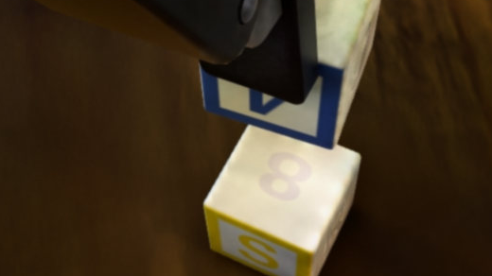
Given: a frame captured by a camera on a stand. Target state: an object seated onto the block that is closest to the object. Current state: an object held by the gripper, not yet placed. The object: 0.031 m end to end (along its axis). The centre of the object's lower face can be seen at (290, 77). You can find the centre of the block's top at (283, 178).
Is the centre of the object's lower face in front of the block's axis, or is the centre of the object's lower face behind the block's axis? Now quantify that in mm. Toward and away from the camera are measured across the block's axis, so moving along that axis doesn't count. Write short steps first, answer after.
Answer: Leading end at (290, 77), block at (283, 178)
Gap along the axis ≈ 27.1 mm
Pushed straight on, it lands at (288, 137)
Its miss has a component of 40.5 px away from the viewer
Scale that way ≈ 3.6 px/mm
Offset = 40.5 / 3.6 = 11.2 mm
=> 11.2 mm behind

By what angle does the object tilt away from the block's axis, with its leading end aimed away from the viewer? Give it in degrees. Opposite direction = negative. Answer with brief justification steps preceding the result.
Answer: If it were straight, the object would be seen about 34° from end-on
It's seen about 34° from end-on
Its tail end leans 34 - 34 = 0°
=> 0

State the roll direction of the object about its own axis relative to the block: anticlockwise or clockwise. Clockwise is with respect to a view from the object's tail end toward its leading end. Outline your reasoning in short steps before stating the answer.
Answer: Across its leading end, its midline runs from (227, 59) to (354, 96)
Matched to the block, that would run from (230, 53) to (352, 102)
So it's rolled about 6° anticlockwise
=> anticlockwise

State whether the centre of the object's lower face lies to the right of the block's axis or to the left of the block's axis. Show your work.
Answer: Leading end at (290, 77), block at (283, 178)
Gap along the axis ≈ 27.1 mm
Pushed straight on, it lands at (288, 137)
Its miss has a component of 3.5 px to the right
Scale that way ≈ 4.09 px/mm
Offset = 3.5 / 4.09 = 0.9 mm
=> right

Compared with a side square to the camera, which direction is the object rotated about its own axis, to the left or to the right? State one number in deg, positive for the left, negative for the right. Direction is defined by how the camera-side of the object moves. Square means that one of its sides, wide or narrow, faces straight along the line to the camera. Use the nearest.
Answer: 17
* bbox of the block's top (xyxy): [200, 108, 363, 254]
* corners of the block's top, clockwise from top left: (255, 108), (363, 152), (314, 254), (200, 204)
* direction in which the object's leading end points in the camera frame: [-0.01, 0.50, 0.86]
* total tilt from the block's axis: 0°
